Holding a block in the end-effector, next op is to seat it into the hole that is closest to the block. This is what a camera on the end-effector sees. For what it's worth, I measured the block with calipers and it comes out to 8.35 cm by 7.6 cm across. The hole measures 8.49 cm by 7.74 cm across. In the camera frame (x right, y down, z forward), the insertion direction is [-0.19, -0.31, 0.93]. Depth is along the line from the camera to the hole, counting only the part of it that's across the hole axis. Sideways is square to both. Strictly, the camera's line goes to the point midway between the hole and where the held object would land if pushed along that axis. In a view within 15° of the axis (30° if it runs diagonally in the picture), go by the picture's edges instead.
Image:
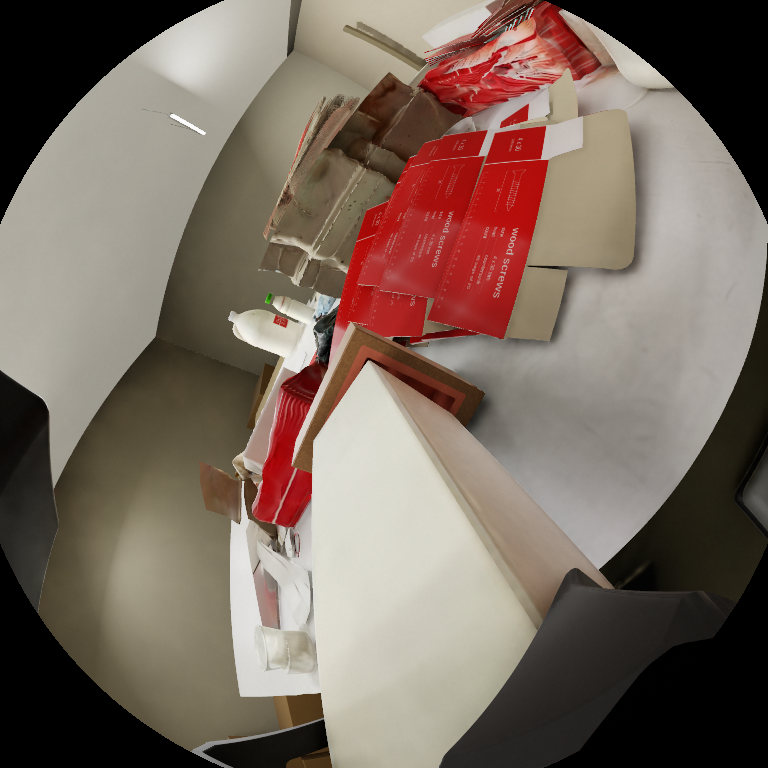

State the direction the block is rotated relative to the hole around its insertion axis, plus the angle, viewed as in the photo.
clockwise, 8.1°
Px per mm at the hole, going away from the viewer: 1.1
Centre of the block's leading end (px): (384, 428)
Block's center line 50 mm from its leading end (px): (400, 464)
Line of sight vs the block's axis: 29.5°
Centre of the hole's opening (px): (392, 420)
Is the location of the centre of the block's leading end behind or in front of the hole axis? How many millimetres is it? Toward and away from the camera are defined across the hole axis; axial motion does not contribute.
In front, 3.4 mm
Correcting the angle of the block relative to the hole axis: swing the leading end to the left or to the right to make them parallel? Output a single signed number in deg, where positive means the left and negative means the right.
-0.5
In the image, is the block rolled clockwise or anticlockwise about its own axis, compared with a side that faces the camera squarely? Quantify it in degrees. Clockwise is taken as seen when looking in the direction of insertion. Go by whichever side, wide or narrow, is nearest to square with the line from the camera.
Anticlockwise, 33.3°
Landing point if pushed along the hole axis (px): (381, 421)
